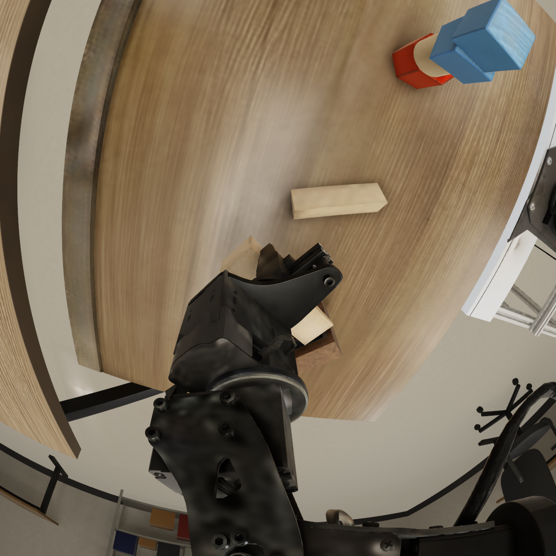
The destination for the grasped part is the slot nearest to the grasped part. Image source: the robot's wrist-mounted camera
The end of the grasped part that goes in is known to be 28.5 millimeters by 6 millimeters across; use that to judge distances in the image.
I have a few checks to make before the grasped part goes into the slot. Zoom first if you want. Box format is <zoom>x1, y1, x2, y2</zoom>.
<zoom>200, 180, 410, 390</zoom>
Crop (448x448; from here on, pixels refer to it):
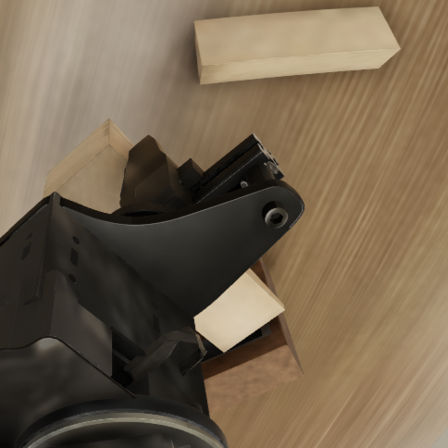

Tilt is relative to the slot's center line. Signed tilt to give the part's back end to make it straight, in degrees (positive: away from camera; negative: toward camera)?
-4°

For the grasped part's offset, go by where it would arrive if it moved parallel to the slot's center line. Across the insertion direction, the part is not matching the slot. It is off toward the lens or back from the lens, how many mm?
Toward the lens, 12.0 mm.

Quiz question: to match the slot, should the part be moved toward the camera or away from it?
Away from it

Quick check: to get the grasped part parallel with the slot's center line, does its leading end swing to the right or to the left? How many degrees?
Left, 13 degrees

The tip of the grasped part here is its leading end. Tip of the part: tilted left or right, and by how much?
Right by 13°

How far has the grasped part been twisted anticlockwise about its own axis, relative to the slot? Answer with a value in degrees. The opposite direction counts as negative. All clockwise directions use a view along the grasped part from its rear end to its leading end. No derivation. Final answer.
-1

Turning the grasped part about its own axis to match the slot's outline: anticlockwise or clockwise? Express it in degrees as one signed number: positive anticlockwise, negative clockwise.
1

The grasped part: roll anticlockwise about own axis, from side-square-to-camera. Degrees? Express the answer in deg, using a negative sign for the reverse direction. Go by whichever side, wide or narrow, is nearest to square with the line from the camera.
-21

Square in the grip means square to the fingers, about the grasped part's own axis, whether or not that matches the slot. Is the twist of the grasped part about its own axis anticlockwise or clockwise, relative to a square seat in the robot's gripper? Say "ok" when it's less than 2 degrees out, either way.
ok

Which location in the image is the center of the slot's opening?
(220, 343)

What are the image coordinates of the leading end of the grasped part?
(254, 329)

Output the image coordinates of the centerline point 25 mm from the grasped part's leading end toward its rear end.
(211, 289)

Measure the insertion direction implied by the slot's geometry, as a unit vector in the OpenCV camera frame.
[0.47, 0.77, 0.44]

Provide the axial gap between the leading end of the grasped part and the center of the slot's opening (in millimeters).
7.1 mm

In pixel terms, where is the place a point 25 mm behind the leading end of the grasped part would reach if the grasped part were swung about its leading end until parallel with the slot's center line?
(226, 282)

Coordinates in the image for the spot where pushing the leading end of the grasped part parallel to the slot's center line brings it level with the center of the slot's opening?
(261, 342)
